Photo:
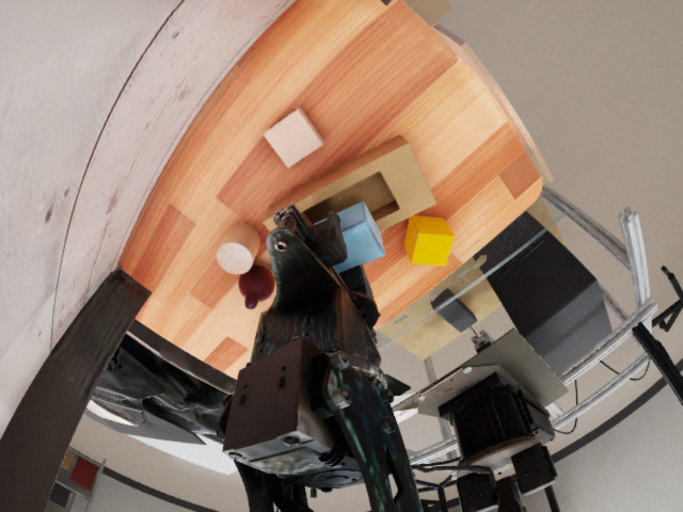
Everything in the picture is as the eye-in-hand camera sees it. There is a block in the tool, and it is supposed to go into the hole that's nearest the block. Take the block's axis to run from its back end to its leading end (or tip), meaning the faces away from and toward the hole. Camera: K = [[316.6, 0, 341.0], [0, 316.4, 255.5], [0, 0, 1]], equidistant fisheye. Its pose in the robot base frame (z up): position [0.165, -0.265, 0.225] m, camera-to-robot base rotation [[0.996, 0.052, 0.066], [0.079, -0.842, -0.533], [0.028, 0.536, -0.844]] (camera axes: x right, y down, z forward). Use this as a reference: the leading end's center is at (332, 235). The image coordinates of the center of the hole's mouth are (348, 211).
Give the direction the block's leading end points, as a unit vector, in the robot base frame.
[0.02, 0.02, -1.00]
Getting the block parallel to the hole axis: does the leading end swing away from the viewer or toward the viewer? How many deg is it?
away, 1°
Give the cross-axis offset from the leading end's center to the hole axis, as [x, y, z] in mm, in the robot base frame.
[9.8, 16.3, 0.0]
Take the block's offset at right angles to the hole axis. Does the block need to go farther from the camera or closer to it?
Closer to the camera, by 15 mm.
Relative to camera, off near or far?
Far
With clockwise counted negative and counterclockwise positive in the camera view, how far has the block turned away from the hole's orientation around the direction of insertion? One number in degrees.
-2°
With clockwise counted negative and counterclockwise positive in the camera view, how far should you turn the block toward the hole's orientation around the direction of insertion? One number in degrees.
+2°
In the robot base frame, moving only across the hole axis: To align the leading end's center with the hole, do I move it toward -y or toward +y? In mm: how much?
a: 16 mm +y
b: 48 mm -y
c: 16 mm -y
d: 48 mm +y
a
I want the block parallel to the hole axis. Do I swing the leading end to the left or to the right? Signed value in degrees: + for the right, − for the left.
-2
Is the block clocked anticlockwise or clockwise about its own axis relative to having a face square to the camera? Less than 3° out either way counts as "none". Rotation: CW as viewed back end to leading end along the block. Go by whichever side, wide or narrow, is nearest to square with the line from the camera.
anticlockwise
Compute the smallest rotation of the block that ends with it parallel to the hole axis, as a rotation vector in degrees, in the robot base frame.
[-1, 1, 0]
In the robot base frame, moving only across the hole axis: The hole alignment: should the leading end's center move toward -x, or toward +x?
+x
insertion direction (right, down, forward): [-0.03, -0.54, 0.84]
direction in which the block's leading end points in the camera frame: [0.00, -0.55, 0.84]
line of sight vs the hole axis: 25°
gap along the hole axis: 5 mm
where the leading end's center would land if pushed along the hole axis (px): (332, 231)
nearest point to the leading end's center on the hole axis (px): (349, 214)
